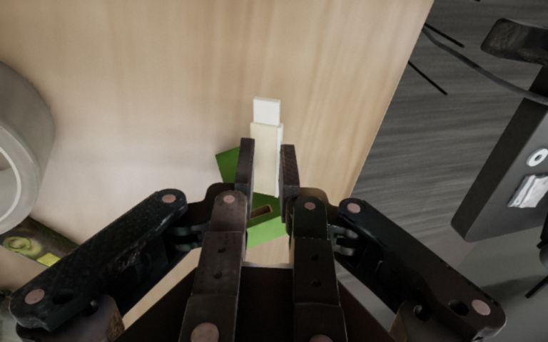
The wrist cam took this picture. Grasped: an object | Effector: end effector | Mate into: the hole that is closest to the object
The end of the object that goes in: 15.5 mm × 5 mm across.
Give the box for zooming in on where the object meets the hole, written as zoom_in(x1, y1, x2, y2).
zoom_in(200, 80, 350, 230)
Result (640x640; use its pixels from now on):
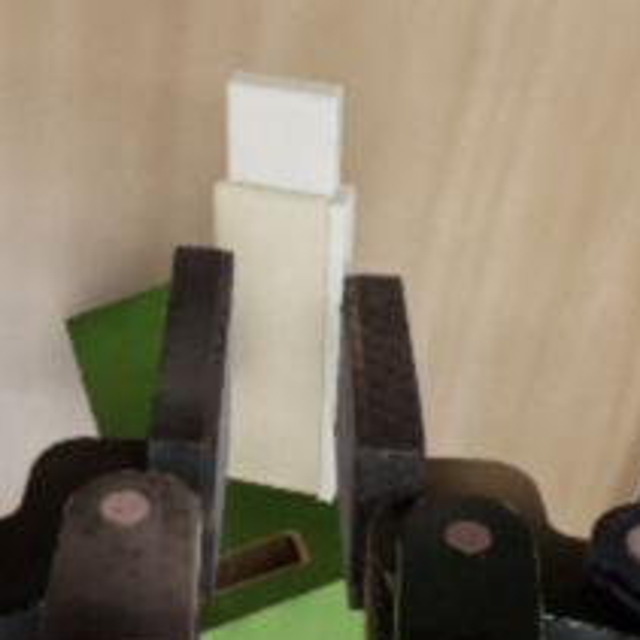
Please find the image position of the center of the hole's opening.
(241, 566)
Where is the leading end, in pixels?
(278, 479)
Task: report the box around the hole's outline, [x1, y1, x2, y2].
[183, 534, 300, 596]
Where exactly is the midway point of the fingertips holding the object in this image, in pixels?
(277, 324)
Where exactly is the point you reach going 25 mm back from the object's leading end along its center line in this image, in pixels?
(280, 321)
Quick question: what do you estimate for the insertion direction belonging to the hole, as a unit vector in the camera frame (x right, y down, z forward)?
[0.19, 0.71, 0.68]
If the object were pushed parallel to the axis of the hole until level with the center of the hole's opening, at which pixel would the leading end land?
(306, 567)
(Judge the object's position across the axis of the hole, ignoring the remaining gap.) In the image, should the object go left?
Yes
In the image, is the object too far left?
No
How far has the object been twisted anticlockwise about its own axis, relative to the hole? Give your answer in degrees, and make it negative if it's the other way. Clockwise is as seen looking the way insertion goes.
-32
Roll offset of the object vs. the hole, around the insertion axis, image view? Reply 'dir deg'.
cw 32
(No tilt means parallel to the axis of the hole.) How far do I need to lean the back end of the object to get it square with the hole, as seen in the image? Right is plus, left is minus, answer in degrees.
-13°
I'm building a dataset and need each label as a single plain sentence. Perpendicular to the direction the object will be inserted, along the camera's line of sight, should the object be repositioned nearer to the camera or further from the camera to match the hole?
It should be repositioned further from the camera.
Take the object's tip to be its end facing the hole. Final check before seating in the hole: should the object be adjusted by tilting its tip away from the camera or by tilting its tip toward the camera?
It should be adjusted by tilting its tip 2° away from the camera.
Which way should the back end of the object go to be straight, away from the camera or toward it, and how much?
Toward the camera, 2 degrees.
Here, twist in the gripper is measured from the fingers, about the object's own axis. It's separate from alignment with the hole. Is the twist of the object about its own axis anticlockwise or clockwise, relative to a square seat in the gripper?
clockwise
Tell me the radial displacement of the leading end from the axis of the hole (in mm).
9
